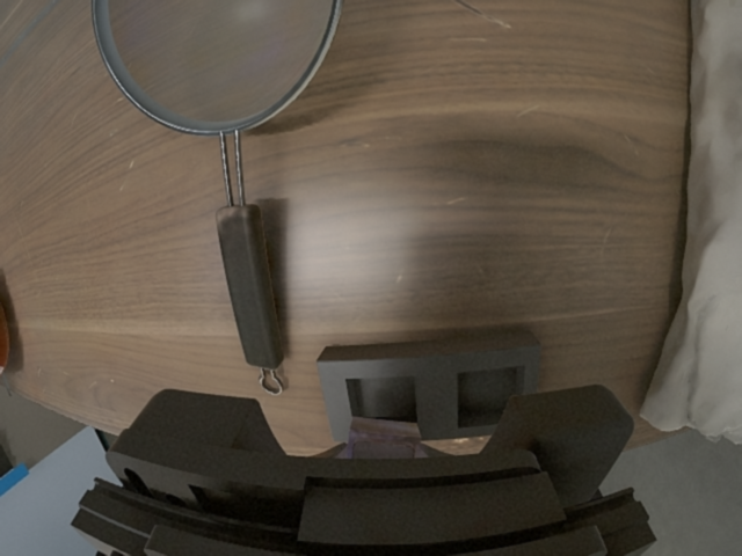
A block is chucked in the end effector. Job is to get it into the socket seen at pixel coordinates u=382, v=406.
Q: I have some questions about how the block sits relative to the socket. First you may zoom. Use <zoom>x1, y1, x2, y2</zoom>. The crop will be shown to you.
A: <zoom>290, 330, 480, 520</zoom>
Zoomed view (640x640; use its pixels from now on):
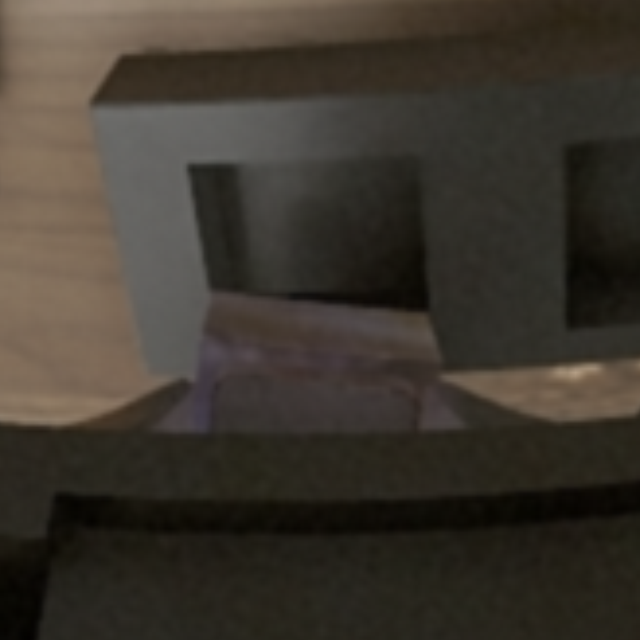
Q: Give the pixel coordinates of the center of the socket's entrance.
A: (312, 256)
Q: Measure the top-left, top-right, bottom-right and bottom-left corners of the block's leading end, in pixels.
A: (211, 289), (427, 312), (395, 496), (188, 474)
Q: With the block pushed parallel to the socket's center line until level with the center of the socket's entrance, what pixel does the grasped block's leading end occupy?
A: (313, 355)
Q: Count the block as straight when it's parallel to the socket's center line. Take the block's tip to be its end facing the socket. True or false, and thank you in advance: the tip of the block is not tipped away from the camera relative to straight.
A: False
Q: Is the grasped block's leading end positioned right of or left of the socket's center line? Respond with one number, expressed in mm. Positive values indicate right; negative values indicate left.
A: 3.0
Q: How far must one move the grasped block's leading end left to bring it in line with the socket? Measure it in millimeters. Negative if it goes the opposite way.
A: 3.0
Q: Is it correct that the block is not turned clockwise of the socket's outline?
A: No
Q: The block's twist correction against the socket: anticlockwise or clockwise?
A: The twist correction is anticlockwise.
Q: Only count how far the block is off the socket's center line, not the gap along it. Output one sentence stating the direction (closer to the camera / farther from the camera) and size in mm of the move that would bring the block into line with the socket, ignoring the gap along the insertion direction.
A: Move it 19.1 mm closer to the camera.
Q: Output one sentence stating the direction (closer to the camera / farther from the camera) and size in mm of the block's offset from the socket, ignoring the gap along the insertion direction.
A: The block is 19.1 mm farther from the camera.
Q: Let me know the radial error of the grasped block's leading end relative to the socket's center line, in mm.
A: 19.3 mm
